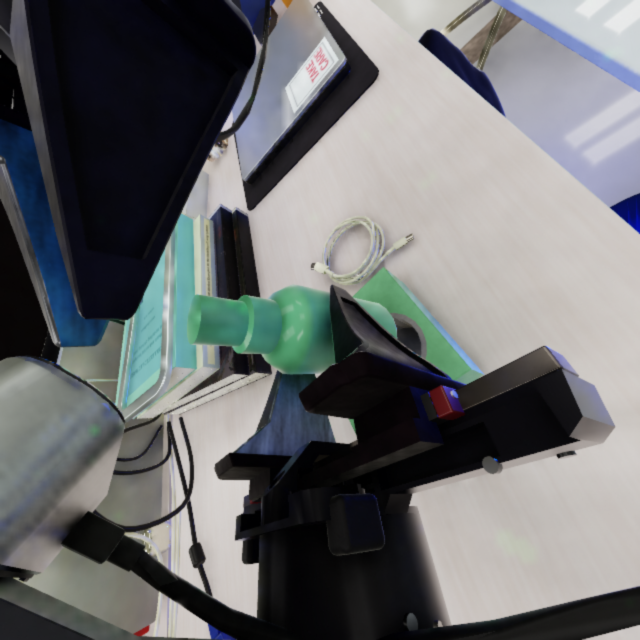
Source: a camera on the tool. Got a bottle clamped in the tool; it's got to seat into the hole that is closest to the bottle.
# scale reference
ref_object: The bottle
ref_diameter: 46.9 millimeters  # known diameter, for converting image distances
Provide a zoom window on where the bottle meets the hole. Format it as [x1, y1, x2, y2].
[150, 110, 470, 430]
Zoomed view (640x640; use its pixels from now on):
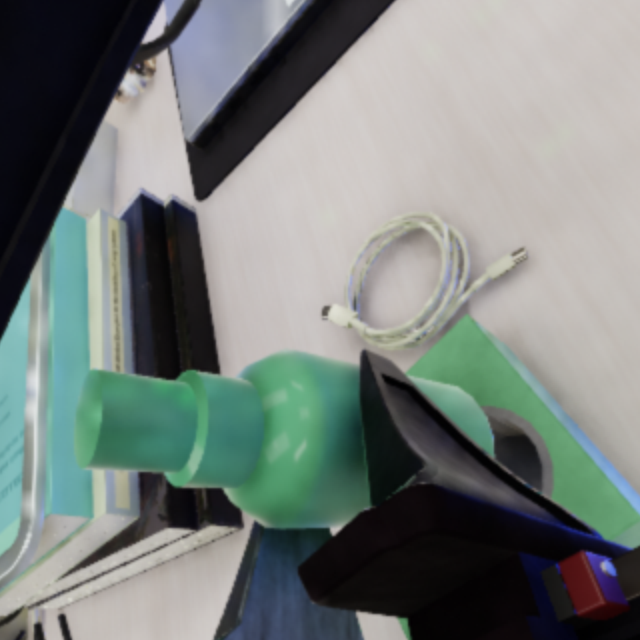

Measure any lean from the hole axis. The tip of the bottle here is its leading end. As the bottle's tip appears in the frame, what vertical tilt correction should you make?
Tip tilted down

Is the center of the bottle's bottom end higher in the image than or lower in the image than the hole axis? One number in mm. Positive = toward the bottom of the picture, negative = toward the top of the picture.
-3.8

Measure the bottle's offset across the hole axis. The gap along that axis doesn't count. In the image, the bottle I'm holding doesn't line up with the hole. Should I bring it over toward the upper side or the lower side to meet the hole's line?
lower

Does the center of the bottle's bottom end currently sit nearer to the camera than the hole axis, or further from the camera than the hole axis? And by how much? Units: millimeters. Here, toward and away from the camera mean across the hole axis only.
3.7 mm further

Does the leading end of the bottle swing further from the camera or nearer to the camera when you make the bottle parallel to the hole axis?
Further

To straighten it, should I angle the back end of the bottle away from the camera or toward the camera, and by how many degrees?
Toward the camera, 9 degrees
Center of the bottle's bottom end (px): x=438, y=453
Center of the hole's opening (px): x=477, y=478
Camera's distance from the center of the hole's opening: 20.6 cm
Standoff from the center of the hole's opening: 25.1 mm
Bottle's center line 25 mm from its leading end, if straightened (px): x=397, y=439
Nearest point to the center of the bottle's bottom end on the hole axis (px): x=443, y=467
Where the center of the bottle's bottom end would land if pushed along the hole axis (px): x=471, y=465
